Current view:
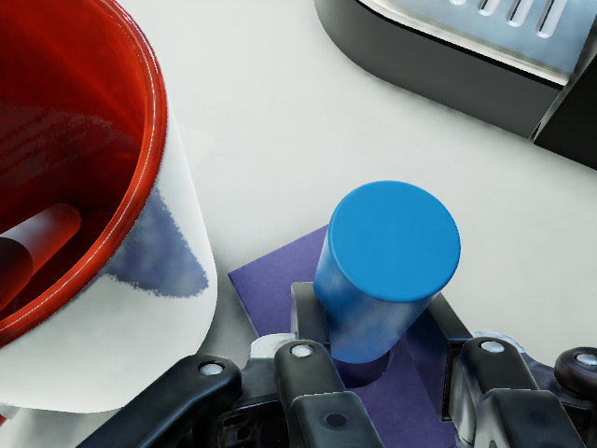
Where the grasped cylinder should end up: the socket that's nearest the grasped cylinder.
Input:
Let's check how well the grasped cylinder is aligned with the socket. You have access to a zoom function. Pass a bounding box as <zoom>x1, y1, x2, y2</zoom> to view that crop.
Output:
<zoom>250, 180, 490, 420</zoom>
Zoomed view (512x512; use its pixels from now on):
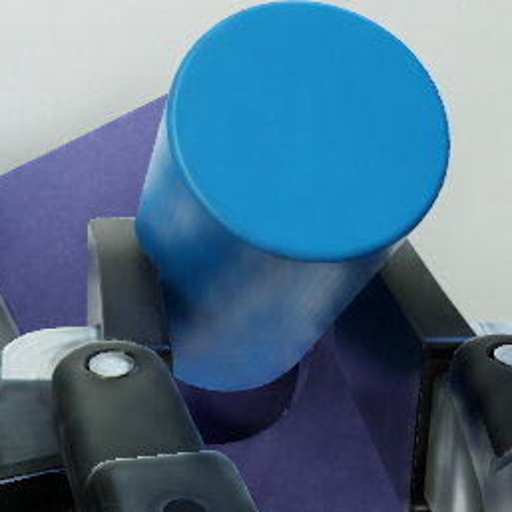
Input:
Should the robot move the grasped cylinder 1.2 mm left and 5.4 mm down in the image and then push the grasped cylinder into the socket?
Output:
No. Swing the grasped cylinder's tail end 3 degrees left and 3 degrees down in the image, pivoting on its leading end. Then make that move, and guide it straight in.
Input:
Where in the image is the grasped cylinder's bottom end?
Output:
(221, 290)
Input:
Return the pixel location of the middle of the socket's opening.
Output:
(209, 339)
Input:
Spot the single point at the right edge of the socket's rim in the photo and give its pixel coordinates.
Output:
(311, 339)
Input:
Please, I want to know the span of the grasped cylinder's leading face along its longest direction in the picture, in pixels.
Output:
206 px
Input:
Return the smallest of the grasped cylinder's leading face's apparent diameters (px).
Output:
192 px
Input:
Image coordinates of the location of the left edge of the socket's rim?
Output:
(107, 338)
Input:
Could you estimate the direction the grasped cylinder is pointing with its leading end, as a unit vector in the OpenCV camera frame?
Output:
[-0.07, 0.43, 0.90]
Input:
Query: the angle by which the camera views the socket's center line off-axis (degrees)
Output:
13 degrees
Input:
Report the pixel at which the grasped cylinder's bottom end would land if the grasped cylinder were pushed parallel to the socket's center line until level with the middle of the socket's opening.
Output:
(216, 303)
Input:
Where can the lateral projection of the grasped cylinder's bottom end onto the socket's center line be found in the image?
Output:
(214, 327)
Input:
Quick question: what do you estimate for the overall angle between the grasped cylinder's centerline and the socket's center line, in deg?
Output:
4 degrees
